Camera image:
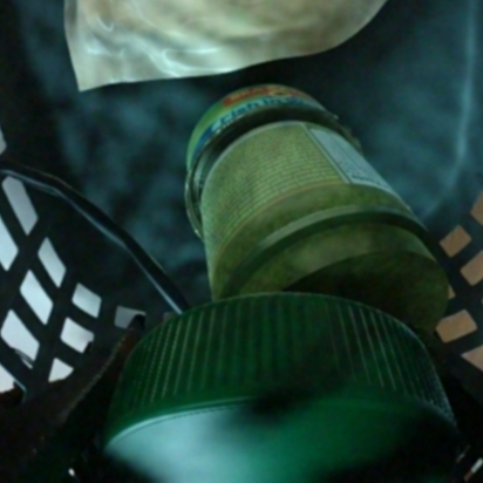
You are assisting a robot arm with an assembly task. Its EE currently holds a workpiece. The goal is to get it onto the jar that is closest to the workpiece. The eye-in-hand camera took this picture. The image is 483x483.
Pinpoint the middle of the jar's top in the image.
(350, 340)
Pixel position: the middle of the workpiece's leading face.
(277, 413)
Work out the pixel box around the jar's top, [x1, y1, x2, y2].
[235, 251, 450, 399]
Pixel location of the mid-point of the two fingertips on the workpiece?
(273, 353)
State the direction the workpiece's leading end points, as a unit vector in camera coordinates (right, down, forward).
[0.00, -0.39, 0.92]
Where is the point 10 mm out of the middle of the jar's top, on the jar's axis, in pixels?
(363, 371)
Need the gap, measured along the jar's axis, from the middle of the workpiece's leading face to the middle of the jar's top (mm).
18 mm
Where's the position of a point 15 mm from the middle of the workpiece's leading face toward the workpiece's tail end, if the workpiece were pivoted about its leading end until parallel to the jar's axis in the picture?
(293, 478)
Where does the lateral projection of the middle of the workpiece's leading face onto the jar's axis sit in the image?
(374, 397)
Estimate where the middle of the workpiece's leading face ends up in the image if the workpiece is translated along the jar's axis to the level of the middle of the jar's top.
(262, 349)
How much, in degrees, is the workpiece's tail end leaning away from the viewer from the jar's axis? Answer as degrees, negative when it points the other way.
-12
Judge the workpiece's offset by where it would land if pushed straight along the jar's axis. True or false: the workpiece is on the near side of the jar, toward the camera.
True
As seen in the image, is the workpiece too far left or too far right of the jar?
Too far left
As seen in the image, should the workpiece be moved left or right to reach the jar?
Right
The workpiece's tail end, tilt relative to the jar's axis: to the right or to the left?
left
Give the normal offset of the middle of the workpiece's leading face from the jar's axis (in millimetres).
23 mm
